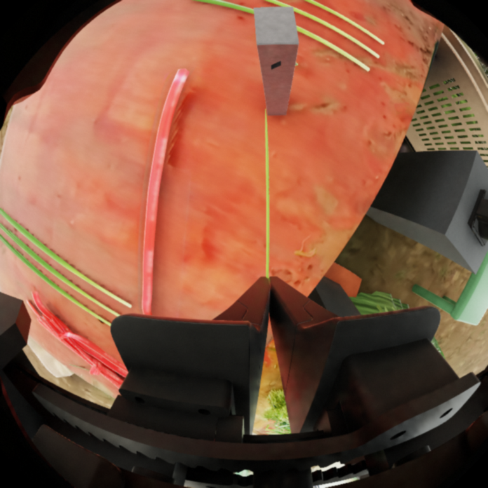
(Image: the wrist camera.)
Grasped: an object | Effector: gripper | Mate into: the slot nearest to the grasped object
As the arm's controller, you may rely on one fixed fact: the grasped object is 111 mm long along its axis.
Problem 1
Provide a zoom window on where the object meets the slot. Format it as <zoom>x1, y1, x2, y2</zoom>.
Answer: <zoom>210, 40, 340, 170</zoom>
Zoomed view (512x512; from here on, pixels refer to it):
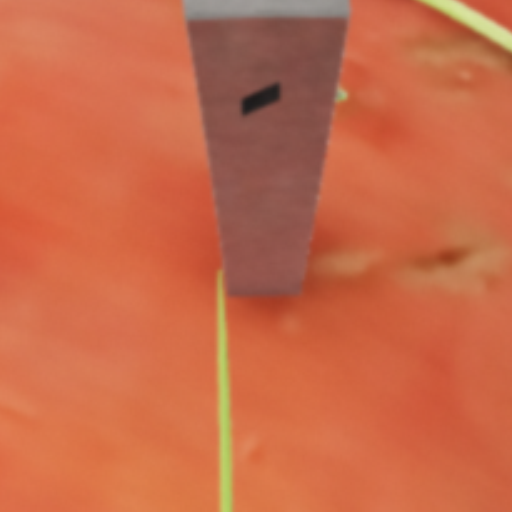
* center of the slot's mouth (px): [260, 99]
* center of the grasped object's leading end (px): [219, 269]
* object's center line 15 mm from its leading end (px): [223, 381]
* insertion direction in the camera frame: [-0.04, -0.95, -0.31]
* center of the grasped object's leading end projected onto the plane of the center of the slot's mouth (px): [210, 114]
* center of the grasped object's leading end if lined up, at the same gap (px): [271, 259]
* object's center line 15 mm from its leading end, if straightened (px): [225, 384]
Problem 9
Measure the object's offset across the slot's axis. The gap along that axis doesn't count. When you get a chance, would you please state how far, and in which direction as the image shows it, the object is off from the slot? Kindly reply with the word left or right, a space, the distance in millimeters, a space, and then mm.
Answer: left 6.3 mm
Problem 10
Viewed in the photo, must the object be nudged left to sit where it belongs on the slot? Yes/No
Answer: No
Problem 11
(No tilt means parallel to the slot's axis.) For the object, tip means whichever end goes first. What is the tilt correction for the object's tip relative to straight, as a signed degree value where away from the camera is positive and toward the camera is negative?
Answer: -7.7°
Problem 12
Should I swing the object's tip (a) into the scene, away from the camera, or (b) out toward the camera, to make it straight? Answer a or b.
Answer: b
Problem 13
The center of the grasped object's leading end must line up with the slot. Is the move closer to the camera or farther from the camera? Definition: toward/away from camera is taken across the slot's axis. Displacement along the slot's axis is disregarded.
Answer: closer
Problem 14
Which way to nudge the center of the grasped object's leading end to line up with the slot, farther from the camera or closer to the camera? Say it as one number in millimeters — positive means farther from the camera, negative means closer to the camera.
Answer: -3.8
